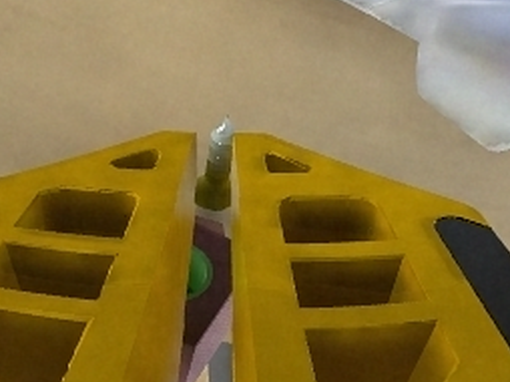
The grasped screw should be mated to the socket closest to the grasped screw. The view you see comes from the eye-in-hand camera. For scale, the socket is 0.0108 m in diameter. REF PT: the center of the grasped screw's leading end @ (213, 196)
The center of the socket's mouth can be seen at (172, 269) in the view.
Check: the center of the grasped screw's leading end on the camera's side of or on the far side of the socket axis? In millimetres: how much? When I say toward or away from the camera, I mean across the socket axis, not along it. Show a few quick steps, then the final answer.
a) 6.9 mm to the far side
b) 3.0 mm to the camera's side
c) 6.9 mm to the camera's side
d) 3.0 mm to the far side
Leading end at (213, 196), socket at (172, 269)
Gap along the axis ≈ 16.0 mm
Pushed straight in, it lands at (199, 260)
Its miss has a component of 14.0 px away from the camera
Scale that way ≈ 4.71 px/mm
Offset = 14.0 / 4.71 = 3.0 mm
Answer: d
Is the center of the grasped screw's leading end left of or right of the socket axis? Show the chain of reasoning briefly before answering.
Leading end at (213, 196), socket at (172, 269)
Gap along the axis ≈ 16.0 mm
Pushed straight in, it lands at (199, 260)
Its miss has a component of 24.4 px right
Scale that way ≈ 6.31 px/mm
Offset = 24.4 / 6.31 = 3.9 mm
Answer: right
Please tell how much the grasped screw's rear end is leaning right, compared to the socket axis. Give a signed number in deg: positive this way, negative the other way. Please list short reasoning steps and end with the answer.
Leading end at (213, 196)
10 mm back along its center line: (221, 149)
If it were straight, that would be at (223, 148)
The difference has a component of 1.2 px left
At about 7.26 px/mm, that's 1.2 / 7.26 = 0.2 mm
Its rear end leans asin(0.2 / 10) = 1° that way, so its leading end points right
Answer: -1
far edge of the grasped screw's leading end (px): (215, 179)
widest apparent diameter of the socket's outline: 69 px
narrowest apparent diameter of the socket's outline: 51 px
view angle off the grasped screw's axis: 43°
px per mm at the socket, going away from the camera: 4.8
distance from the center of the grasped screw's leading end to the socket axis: 4.9 mm
